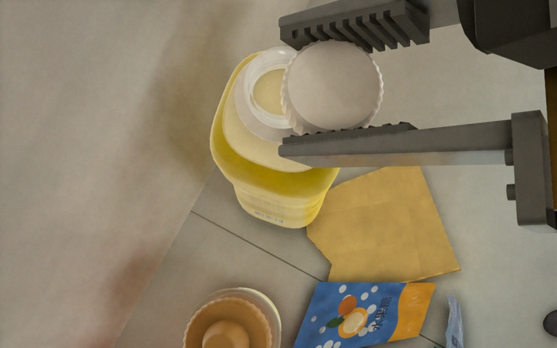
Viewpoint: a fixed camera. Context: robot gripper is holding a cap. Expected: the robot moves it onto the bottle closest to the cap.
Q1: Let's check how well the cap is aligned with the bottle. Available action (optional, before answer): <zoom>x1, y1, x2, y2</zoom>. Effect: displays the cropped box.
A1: <zoom>180, 0, 430, 250</zoom>
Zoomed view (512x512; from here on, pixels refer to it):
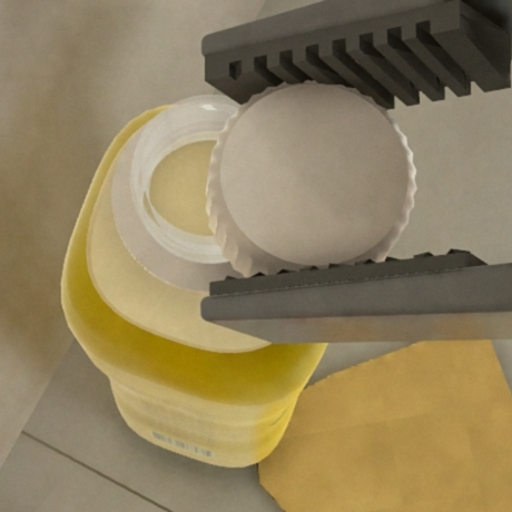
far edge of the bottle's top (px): (219, 94)

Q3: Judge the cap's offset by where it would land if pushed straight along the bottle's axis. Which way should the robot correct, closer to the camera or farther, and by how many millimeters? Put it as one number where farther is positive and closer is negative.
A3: +5.6 mm

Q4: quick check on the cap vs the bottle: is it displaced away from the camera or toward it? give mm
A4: toward the camera, 5.6 mm
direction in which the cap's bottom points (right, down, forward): [-0.03, 0.16, 0.99]
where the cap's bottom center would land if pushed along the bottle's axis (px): (300, 212)

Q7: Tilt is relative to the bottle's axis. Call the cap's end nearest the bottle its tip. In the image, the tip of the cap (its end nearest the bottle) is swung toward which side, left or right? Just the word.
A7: left

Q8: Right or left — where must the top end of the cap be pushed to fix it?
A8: It must be pushed to the left.
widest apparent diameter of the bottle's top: 158 px
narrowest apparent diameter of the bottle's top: 150 px
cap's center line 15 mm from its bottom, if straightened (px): (310, 173)
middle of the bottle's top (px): (210, 168)

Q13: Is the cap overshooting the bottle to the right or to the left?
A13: right
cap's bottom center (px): (302, 204)
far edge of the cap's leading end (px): (311, 111)
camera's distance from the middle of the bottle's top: 20.2 cm

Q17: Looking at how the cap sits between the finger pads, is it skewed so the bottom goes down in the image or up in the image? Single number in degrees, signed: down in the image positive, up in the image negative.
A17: +1
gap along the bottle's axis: 4.4 mm
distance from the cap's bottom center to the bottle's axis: 16.0 mm
